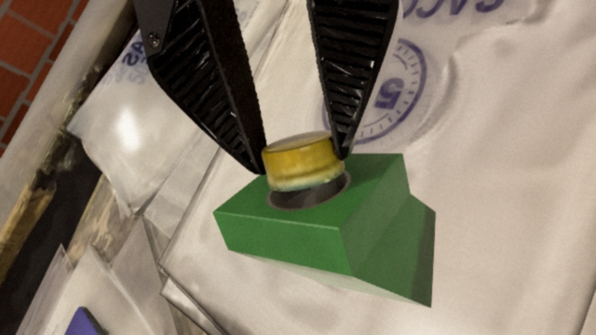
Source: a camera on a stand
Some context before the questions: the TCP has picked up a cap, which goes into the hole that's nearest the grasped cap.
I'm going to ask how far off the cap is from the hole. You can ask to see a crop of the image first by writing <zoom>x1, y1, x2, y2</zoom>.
<zoom>220, 110, 390, 280</zoom>
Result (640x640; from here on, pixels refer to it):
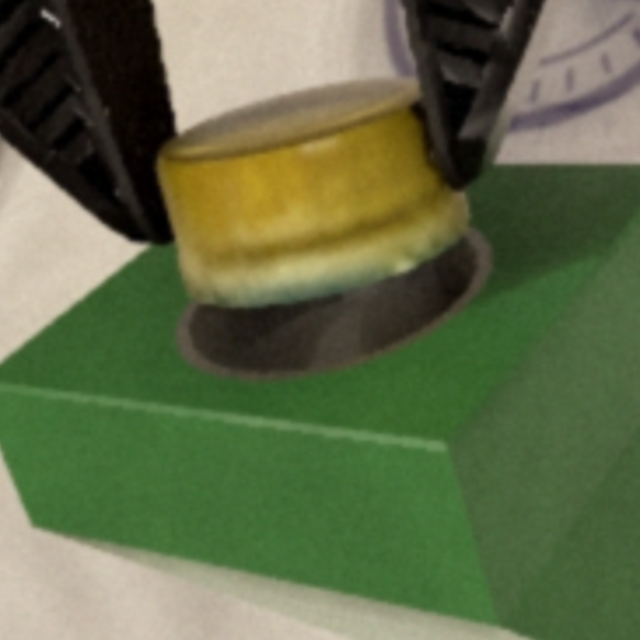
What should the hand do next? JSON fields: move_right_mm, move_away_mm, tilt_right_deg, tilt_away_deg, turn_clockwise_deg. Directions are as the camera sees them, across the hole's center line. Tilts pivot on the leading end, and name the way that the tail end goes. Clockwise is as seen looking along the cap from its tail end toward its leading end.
{"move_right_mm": -0.7, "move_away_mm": -1.6, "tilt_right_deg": -3, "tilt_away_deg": -8, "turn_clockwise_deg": 0}
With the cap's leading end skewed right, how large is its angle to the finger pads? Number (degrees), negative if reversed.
-1
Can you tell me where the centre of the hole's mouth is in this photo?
(331, 290)
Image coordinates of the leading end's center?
(326, 251)
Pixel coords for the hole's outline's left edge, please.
(188, 334)
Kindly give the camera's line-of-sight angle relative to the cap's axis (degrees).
74 degrees
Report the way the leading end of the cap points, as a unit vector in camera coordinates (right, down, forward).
[0.24, 0.94, 0.24]
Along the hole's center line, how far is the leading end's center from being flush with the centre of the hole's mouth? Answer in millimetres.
3.4 mm
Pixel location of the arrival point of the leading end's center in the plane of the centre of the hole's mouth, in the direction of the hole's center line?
(336, 281)
